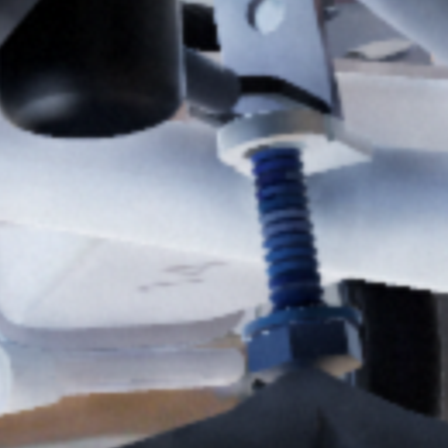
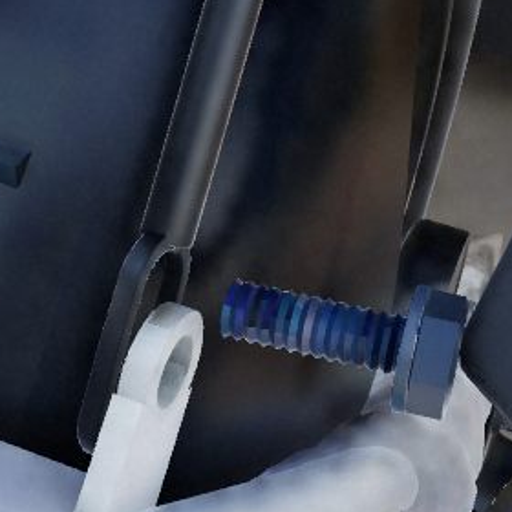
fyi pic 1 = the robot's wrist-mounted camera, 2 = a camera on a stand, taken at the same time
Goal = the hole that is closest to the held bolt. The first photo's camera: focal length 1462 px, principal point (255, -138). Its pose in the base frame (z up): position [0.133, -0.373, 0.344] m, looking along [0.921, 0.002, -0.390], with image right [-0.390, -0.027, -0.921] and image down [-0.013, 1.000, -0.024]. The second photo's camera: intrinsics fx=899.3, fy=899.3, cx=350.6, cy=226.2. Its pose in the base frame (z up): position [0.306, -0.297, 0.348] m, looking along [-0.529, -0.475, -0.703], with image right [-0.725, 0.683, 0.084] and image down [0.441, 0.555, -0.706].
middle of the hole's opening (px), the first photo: (274, 150)
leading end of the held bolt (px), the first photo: (275, 157)
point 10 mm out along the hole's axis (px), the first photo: (288, 241)
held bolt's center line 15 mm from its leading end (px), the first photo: (297, 301)
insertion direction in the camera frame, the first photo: [-0.14, -0.89, 0.44]
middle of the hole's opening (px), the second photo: (175, 371)
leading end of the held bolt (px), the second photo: (231, 307)
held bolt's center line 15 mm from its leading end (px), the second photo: (383, 342)
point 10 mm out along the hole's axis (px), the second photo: (275, 404)
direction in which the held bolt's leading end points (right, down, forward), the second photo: [-0.97, -0.20, 0.16]
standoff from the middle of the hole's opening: 3 mm
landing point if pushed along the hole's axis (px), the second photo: (205, 299)
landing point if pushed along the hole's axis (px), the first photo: (271, 131)

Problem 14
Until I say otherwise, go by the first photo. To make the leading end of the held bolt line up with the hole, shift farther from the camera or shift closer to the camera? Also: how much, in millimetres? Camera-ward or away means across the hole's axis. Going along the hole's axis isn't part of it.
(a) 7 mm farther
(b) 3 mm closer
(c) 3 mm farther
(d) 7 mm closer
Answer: a

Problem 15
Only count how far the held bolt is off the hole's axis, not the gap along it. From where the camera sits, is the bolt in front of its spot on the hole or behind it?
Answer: in front

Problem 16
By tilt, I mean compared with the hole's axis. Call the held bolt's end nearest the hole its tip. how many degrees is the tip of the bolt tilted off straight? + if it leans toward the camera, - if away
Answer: -4°

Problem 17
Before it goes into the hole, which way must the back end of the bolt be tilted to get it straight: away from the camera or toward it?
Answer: The back end must be tilted 4° away from the camera.
